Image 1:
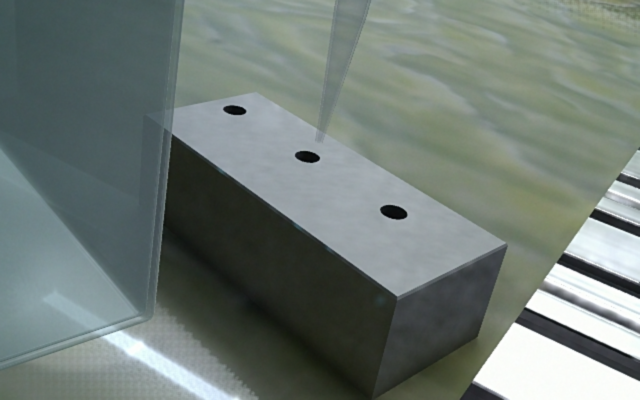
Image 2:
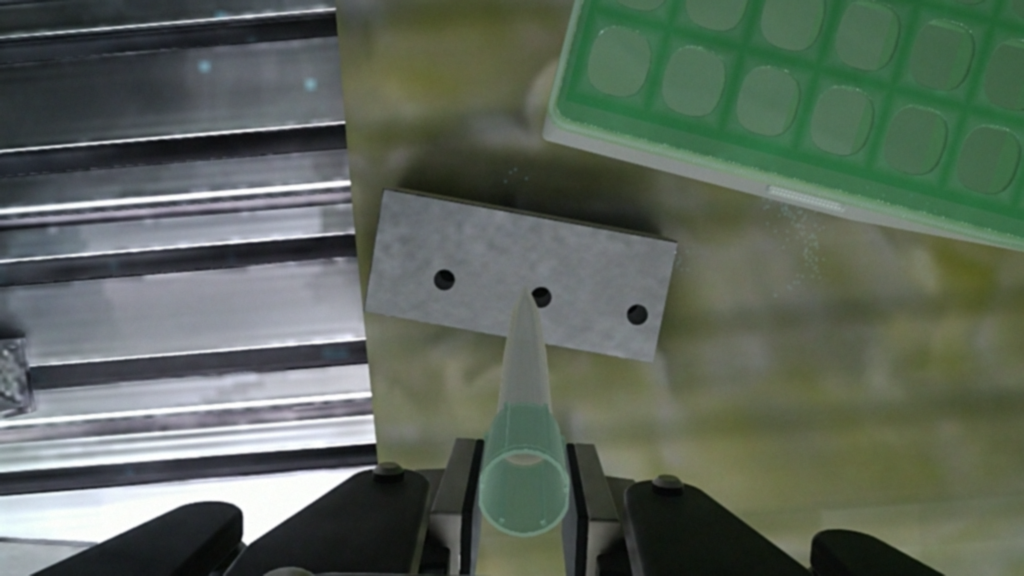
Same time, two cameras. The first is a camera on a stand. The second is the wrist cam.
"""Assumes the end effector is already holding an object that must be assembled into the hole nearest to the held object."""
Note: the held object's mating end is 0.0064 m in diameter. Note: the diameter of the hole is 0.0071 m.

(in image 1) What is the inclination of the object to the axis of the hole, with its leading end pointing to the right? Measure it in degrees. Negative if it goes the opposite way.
-4
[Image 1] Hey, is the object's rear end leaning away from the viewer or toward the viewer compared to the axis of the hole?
Away
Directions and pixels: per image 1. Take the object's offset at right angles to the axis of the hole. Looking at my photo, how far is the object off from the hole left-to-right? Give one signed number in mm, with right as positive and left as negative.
+2.4 mm
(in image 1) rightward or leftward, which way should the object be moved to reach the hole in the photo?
leftward
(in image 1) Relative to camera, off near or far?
Near
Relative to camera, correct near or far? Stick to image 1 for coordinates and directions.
Far
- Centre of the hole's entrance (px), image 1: [307, 156]
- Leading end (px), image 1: [318, 142]
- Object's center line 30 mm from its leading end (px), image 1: [345, 34]
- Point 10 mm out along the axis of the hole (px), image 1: [312, 124]
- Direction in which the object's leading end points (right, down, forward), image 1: [-0.22, 0.87, 0.43]
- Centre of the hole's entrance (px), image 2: [541, 297]
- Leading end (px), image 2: [525, 288]
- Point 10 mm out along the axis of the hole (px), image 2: [542, 301]
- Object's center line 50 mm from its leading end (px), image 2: [525, 328]
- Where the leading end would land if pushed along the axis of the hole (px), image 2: [525, 285]
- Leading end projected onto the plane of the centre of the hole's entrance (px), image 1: [314, 168]
